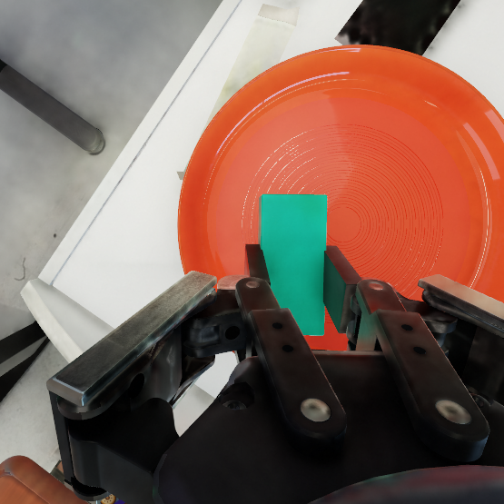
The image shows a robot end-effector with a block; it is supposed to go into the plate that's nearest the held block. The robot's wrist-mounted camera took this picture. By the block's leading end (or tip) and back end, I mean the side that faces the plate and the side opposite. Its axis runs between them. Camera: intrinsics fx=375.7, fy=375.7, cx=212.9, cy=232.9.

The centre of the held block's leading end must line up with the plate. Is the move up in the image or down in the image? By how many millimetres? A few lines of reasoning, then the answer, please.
Leading end at [287, 261], plate at [351, 225]
Gap along the axis ≈ 21.7 mm
Pushed straight in, it lands at [280, 257]
Its miss has a component of 32.2 px down in the image
Scale that way ≈ 1.91 px/mm
Offset = 32.2 / 1.91 = 16.9 mm
Answer: Up, 16.9 mm
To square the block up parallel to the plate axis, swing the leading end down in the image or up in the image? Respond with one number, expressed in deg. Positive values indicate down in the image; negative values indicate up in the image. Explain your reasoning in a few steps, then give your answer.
Leading end at [287, 261]
10 mm back along its center line: [291, 264]
If it were straight, that would be at [291, 264]
The difference has a component of 0.0 px up in the image
At about 2.27 px/mm, that's 0.0 / 2.27 = 0.0 mm
Its back end leans asin(0.0 / 10) = 0° that way
Answer: 0
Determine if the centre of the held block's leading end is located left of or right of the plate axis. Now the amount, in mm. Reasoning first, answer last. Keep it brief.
Leading end at [287, 261], plate at [351, 225]
Gap along the axis ≈ 21.7 mm
Pushed straight in, it lands at [280, 257]
Its miss has a component of 71.2 px left
Scale that way ≈ 1.93 px/mm
Offset = 71.2 / 1.93 = 36.9 mm
Answer: Left, 36.9 mm
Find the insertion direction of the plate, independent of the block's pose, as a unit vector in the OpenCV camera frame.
[0.03, -0.02, 1.00]
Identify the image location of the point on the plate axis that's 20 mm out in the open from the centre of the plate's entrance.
[366, 225]
